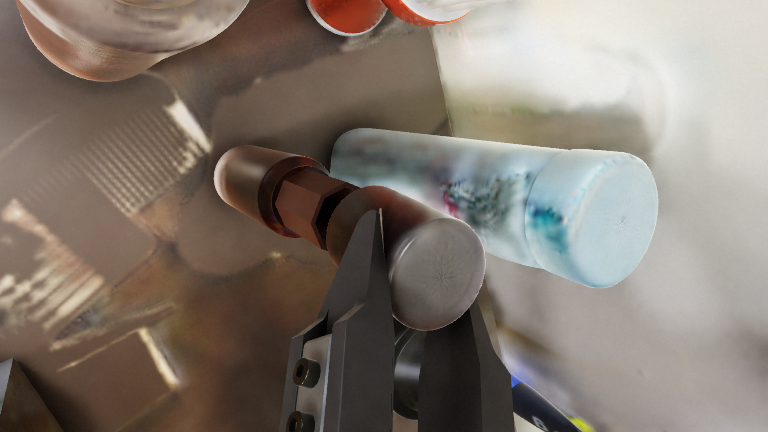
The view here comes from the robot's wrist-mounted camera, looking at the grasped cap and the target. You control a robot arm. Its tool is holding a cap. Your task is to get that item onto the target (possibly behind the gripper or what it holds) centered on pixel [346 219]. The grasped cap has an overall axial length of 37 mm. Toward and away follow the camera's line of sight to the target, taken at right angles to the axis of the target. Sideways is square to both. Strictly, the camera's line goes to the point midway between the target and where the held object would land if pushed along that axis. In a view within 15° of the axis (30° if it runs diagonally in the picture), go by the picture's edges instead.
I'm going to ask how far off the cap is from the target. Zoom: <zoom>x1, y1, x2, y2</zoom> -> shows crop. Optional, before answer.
<zoom>310, 110, 530, 330</zoom>
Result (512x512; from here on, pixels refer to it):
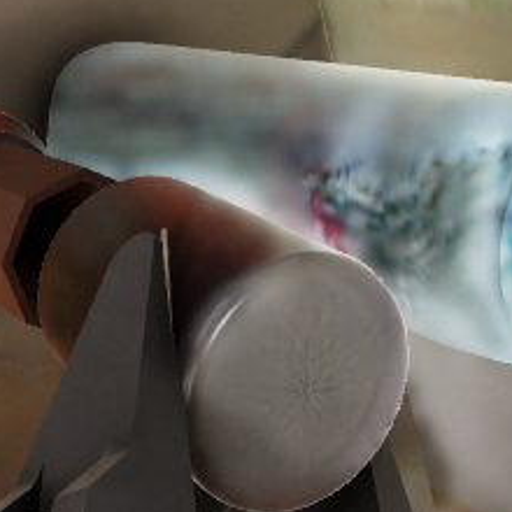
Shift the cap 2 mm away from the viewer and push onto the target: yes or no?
No. That move goes the wrong way. Swing the cap's back end 4° toward the top of the picture, pivoting on its leading end. Move the cap 2 mm toward the viewer. Then slide it straight on.
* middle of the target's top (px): (84, 255)
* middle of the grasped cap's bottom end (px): (140, 284)
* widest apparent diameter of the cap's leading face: 224 px
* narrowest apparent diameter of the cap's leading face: 190 px
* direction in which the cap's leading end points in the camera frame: [-0.47, -0.26, 0.84]
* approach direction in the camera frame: [-0.50, -0.20, 0.84]
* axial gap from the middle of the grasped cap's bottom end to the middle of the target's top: 12 mm
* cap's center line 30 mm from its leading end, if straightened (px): (274, 347)
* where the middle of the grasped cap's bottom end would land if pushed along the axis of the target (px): (97, 264)
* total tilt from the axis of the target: 4°
